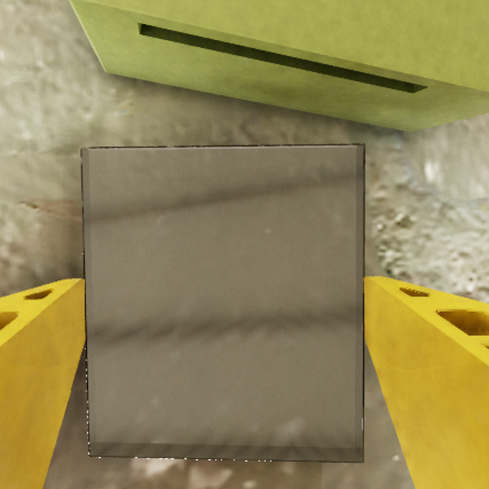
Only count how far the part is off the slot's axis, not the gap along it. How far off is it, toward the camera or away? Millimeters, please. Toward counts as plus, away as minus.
-4 mm

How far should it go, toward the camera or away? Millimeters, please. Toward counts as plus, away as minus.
+4 mm

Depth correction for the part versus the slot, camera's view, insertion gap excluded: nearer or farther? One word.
nearer

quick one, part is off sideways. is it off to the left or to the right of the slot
to the left

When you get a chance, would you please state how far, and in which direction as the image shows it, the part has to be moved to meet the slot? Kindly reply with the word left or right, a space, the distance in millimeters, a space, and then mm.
right 16 mm

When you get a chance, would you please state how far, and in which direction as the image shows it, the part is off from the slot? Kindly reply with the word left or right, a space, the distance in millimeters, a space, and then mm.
left 16 mm

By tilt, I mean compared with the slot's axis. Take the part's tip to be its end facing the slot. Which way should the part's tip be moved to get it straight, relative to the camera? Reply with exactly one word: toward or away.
away

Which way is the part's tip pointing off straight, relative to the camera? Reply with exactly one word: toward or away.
toward

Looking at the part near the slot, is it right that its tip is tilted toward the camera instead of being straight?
Yes

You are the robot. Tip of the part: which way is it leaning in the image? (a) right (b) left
b

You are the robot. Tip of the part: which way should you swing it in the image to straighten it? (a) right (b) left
a
